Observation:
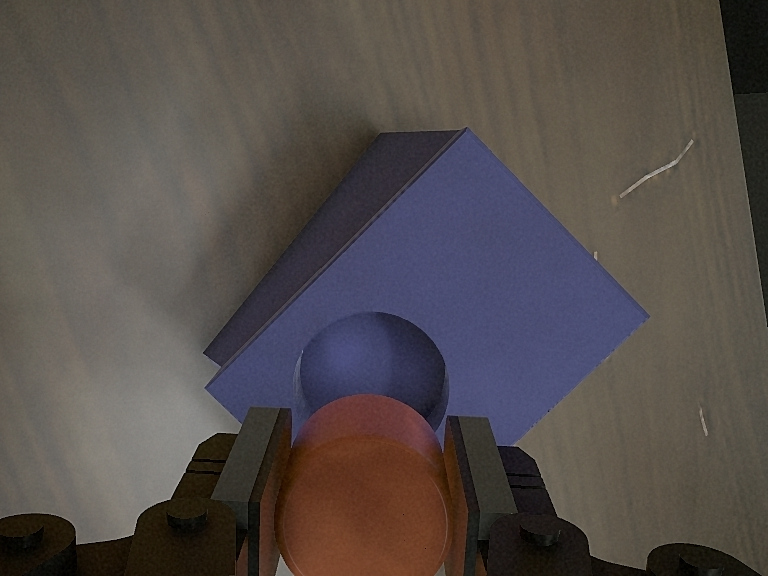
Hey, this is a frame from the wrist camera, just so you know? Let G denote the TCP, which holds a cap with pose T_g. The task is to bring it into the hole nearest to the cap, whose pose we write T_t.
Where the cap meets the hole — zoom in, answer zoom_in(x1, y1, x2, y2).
zoom_in(100, 166, 510, 576)
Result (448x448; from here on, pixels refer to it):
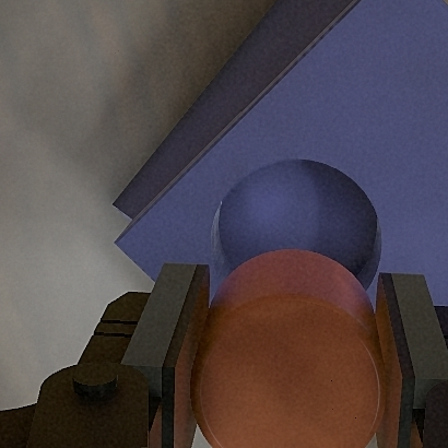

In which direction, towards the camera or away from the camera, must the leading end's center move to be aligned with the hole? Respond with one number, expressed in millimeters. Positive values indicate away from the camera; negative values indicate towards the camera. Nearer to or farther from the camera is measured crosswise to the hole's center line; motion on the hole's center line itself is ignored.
-6.7

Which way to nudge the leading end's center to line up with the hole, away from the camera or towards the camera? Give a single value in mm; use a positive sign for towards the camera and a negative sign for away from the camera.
6.7

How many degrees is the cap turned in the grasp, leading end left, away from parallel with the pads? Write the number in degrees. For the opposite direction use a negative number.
0

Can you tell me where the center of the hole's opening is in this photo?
[296, 243]

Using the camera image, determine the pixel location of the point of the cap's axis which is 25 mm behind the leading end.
[288, 394]

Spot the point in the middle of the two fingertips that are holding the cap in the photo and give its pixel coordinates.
[290, 343]

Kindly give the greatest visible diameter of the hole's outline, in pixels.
171 px

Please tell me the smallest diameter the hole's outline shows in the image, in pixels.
166 px

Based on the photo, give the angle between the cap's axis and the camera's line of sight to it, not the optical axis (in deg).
20 degrees

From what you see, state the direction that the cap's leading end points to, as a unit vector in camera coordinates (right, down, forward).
[0.00, -0.15, 0.99]

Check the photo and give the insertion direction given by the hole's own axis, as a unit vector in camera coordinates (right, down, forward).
[0.01, -0.14, 0.99]

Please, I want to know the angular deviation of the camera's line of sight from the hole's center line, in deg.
14 degrees

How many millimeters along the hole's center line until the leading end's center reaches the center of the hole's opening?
Hard to tell when looking along the axis: probably 23 to 43 mm. A side view would help.

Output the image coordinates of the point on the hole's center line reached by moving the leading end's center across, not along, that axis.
[292, 291]

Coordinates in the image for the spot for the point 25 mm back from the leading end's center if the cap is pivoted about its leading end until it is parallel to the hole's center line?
[286, 392]

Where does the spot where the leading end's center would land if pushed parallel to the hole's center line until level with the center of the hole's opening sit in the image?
[295, 277]
